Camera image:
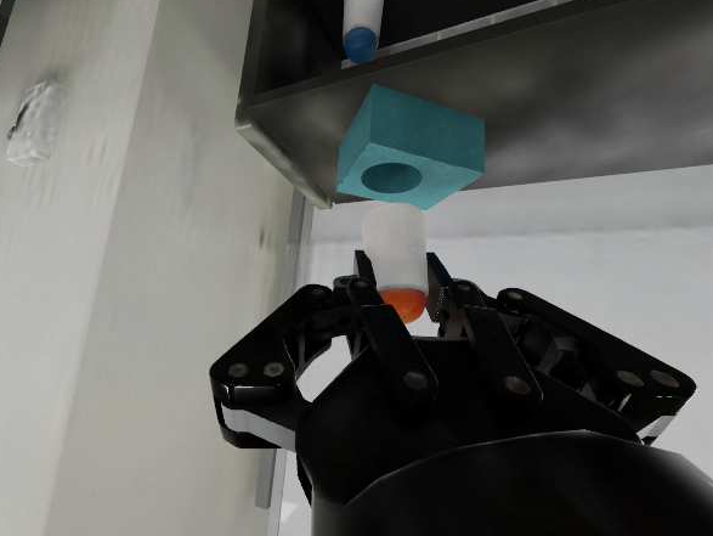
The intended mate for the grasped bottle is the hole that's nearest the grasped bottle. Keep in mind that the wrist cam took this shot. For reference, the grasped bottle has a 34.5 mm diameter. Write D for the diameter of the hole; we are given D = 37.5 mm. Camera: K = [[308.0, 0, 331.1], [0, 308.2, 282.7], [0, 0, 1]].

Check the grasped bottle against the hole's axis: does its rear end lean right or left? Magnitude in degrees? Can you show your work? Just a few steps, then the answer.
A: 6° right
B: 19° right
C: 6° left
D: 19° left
Leading end at [392, 219]
50 mm back along its center line: [397, 305]
If it were straight, that would be at [387, 308]
The difference has a component of 9.4 px right
At about 1.97 px/mm, that's 9.4 / 1.97 = 4.8 mm
Its rear end leans asin(4.8 / 50) = 6° that way, so its leading end points left
Final answer: A
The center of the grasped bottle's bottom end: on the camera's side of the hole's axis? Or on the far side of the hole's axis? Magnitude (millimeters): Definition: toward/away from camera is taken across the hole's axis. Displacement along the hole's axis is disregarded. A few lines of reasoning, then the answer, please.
Leading end at [392, 219], hole at [391, 179]
Gap along the axis ≈ 32.1 mm
Pushed straight in, it lands at [395, 167]
Its miss has a component of 12.3 px towards the camera
Scale that way ≈ 0.88 px/mm
Offset = 12.3 / 0.88 = 14.0 mm
Final answer: camera's side, 14.0 mm
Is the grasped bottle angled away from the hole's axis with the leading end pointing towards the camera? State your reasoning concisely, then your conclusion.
If it were straight, the grasped bottle would be seen about 68° from end-on
It's seen about 58° from end-on
Its rear end leans 68 - 58 = 10° towards the camera, so its leading end points away from the camera
Final answer: no
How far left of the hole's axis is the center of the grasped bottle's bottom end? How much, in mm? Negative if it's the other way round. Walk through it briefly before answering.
Leading end at [392, 219], hole at [391, 179]
Gap along the axis ≈ 32.1 mm
Pushed straight in, it lands at [395, 167]
Its miss has a component of 3.4 px right
Scale that way ≈ 1.69 px/mm
Offset = 3.4 / 1.69 = 2.0 mm
Final answer: -2.0
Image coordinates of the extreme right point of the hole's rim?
[422, 179]
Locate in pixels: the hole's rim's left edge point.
[360, 179]
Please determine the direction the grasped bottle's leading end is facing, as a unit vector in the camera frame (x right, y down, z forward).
[0.02, -0.93, 0.36]
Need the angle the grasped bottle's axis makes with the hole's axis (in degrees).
12°
